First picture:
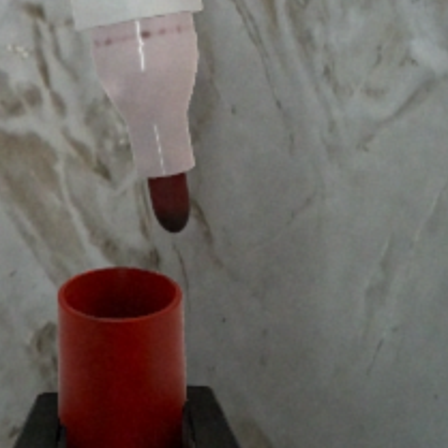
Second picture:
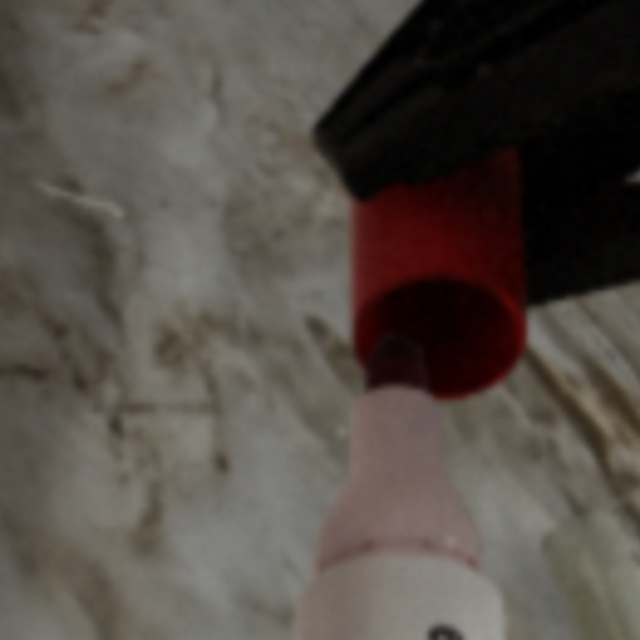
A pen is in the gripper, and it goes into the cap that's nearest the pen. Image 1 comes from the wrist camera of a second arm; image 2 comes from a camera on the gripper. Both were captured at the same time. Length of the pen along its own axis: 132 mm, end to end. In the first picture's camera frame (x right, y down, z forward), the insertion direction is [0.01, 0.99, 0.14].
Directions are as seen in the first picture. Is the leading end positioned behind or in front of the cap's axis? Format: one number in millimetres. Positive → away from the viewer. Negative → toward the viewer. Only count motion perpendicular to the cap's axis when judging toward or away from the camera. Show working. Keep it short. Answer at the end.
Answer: The first picture: leading end at (176, 233), cap at (119, 291)
The second picture: leading end at (395, 339), cap at (439, 338)
Let g be the gap along the axis, d the offset away from the first picture's camera, and s the offset to the right in the first picture
s ≈ 7.0 mm
In the first picture it looks 6.8 mm out along the axis: 0.9 g + 0.43 d - 0.02 s = 6.8
In the second picture it looks -3.6 mm across the axis (right is positive): -0.91 d - 0.42 s = -3.6
Solving: g = 7.4 mm, d = 0.7 mm
Final answer: 0.7
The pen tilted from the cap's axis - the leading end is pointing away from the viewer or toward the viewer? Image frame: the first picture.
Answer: toward
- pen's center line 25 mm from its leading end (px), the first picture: (141, 33)
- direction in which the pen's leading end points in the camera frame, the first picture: [0.17, 0.98, 0.05]
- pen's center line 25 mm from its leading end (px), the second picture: (398, 590)
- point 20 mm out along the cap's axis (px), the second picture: (445, 492)
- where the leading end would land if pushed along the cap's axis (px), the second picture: (395, 288)
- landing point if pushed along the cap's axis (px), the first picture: (176, 289)
